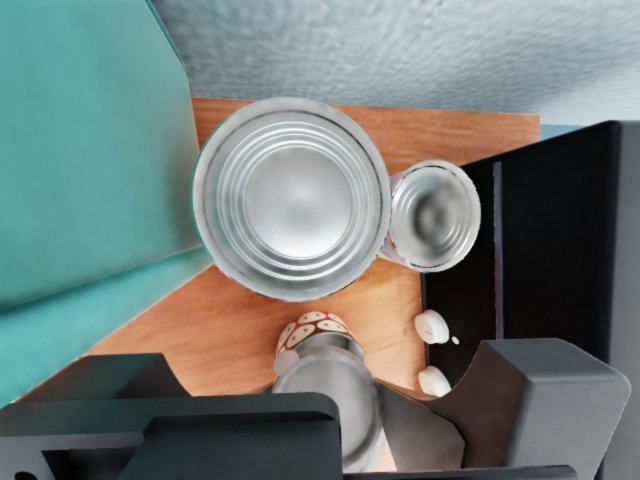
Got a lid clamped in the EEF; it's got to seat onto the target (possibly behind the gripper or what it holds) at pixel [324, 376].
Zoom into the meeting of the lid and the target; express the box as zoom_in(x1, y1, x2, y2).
zoom_in(220, 280, 420, 480)
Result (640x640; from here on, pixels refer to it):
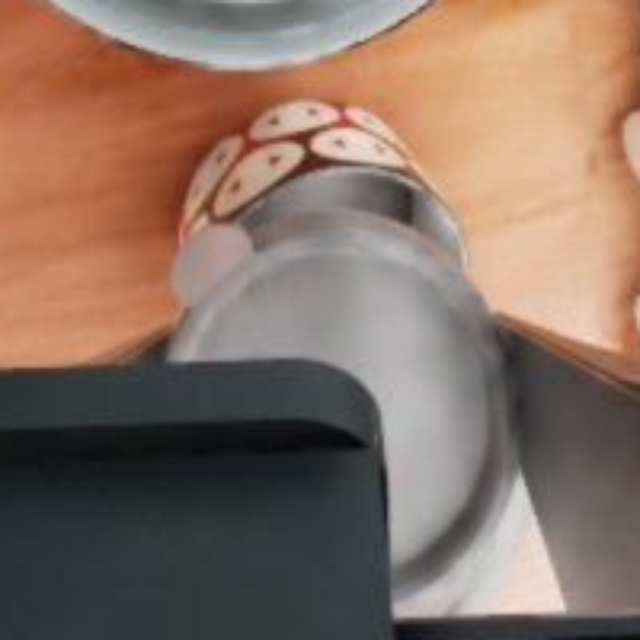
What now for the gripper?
Tilt the lid's rear end 11 degrees to the right and 14 degrees away from the viewer, pivoting on its leading end. Move the lid 5 mm to the right and 6 mm toward the viewer. Then slide it straight on.
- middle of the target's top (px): x=335, y=308
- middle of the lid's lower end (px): x=335, y=387
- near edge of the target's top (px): x=293, y=175
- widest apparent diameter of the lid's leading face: 372 px
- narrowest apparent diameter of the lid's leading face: 345 px
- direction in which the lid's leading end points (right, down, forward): [0.01, 0.09, 1.00]
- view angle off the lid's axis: 34 degrees
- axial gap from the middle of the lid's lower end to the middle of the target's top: 11 mm
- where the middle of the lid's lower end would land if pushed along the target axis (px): x=322, y=341
